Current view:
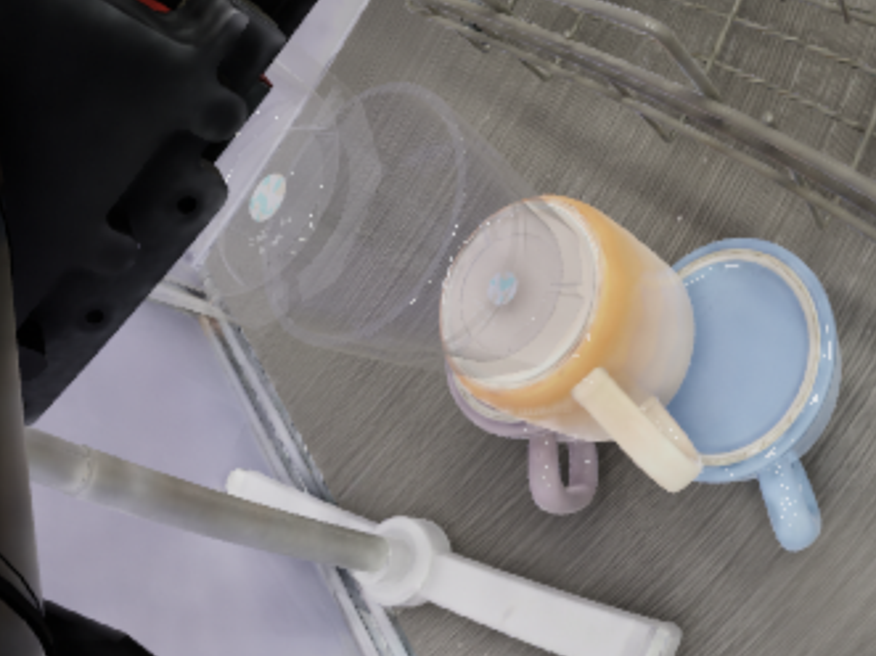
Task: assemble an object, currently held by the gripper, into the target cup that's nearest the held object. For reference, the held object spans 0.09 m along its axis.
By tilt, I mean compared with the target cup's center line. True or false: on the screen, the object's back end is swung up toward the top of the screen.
True
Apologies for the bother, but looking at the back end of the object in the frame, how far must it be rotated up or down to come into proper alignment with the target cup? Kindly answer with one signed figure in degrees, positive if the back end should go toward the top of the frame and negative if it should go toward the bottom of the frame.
-3°
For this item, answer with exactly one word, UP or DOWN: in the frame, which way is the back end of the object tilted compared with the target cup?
UP
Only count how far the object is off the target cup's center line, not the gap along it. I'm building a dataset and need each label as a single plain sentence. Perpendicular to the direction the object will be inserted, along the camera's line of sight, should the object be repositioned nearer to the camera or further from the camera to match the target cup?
It should be repositioned further from the camera.
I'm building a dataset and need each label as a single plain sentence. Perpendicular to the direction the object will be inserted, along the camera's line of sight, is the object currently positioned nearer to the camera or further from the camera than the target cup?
It is positioned nearer to the camera.
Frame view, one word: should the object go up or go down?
up
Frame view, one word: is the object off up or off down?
down
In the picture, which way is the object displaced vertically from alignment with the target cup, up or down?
Down
